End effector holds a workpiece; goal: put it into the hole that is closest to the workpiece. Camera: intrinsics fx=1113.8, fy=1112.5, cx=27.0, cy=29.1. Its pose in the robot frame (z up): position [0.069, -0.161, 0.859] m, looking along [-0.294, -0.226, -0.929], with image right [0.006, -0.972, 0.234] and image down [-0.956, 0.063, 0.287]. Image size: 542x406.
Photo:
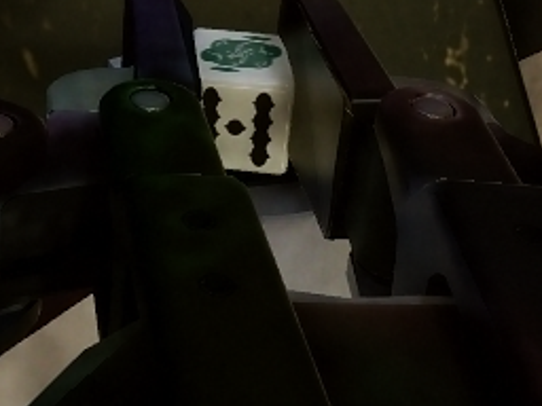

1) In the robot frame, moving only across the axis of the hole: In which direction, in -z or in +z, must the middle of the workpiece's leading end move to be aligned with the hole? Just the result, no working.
-z
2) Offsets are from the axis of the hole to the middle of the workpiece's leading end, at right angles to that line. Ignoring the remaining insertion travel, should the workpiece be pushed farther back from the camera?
Yes.
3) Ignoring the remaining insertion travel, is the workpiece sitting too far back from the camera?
No.
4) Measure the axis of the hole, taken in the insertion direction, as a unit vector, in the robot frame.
[-1.00, 0.00, 0.00]
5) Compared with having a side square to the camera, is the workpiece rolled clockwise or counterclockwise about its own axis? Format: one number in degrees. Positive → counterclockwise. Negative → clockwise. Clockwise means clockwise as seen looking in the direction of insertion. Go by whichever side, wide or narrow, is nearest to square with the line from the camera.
0
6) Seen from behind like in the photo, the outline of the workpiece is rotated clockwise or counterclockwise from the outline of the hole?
clockwise
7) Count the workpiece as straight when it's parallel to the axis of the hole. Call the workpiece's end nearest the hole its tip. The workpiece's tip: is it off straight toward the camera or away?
Away, by 10°.
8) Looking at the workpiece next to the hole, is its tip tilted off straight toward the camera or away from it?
Its tip is tilted off away from the camera.
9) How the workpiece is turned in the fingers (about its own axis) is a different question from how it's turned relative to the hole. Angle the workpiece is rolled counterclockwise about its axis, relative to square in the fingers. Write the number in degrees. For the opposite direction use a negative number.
-11
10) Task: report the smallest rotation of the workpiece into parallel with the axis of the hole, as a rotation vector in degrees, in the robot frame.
[0, 10, -3]
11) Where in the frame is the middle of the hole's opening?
(232, 159)
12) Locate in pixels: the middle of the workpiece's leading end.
(234, 143)
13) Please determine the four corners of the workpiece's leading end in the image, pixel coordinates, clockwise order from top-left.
(187, 111), (287, 122), (286, 179), (178, 166)
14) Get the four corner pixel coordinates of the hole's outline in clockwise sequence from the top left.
(163, 143), (259, 134), (306, 176), (202, 186)
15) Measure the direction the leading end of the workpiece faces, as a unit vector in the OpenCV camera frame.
[0.01, 0.89, 0.46]
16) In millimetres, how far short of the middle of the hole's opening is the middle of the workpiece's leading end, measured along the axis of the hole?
5 mm
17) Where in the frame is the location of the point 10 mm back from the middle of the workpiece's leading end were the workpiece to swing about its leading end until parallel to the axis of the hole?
(238, 83)
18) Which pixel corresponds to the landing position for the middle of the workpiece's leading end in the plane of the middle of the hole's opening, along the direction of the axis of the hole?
(232, 170)
